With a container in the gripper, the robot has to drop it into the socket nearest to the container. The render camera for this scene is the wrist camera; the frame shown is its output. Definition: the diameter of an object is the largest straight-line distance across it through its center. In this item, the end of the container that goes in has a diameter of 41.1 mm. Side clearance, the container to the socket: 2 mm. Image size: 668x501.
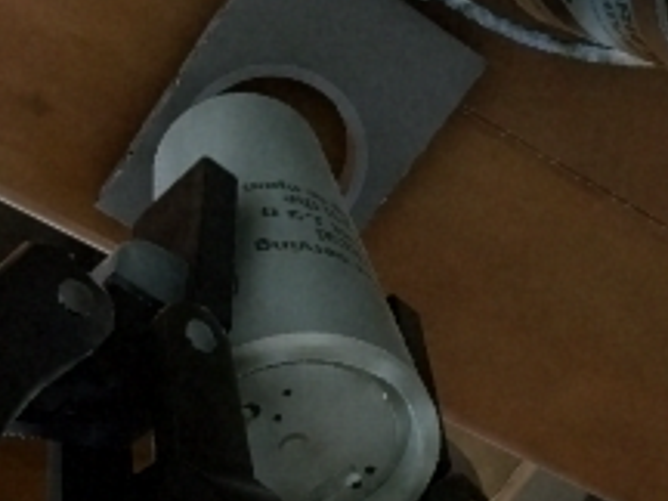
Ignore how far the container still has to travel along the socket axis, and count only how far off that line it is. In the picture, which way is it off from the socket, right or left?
left
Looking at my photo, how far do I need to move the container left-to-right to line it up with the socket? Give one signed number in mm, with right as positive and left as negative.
+8 mm
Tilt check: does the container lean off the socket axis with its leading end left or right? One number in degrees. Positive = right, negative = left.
0
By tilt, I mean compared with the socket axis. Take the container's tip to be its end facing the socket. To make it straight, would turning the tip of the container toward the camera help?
No
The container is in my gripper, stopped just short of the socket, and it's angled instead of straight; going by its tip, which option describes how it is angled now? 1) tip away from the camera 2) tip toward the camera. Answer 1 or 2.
2
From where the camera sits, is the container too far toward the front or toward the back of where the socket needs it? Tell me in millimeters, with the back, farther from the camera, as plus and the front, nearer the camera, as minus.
-5 mm
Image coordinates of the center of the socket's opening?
[270, 160]
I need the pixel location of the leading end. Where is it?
[238, 169]
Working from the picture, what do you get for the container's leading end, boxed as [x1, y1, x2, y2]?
[154, 90, 320, 241]
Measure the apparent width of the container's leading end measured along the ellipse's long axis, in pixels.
168 px
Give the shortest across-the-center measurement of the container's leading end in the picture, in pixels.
149 px
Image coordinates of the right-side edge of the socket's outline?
[354, 140]
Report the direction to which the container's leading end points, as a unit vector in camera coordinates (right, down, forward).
[-0.08, -0.44, 0.89]
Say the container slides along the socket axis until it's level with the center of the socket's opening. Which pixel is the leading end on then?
[235, 152]
